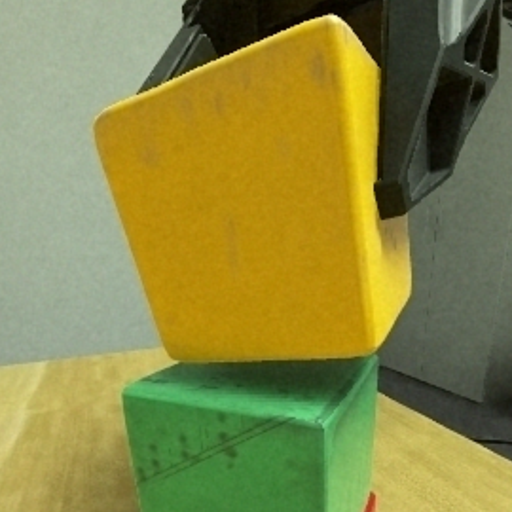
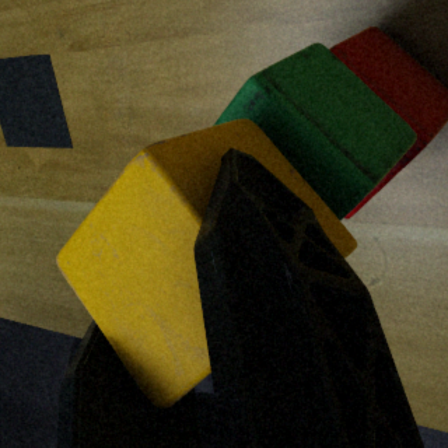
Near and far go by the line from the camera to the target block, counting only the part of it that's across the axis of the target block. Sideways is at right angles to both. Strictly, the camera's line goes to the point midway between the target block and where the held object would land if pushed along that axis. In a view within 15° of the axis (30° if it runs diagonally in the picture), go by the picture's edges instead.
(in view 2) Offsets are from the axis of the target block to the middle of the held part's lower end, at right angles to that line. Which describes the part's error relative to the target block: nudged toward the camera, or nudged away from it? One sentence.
It's nudged away from the camera.

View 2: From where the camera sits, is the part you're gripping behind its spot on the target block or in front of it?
Behind

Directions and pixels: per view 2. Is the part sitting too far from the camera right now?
Yes

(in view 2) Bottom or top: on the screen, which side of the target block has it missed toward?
bottom

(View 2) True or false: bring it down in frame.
False

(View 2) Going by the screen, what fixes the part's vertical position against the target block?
Bring it higher

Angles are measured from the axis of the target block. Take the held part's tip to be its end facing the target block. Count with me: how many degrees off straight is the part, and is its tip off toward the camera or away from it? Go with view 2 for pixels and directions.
7 degrees, away from the camera.

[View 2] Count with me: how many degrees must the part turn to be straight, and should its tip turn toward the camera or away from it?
7 degrees, toward the camera.

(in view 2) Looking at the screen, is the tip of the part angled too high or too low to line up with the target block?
Too low
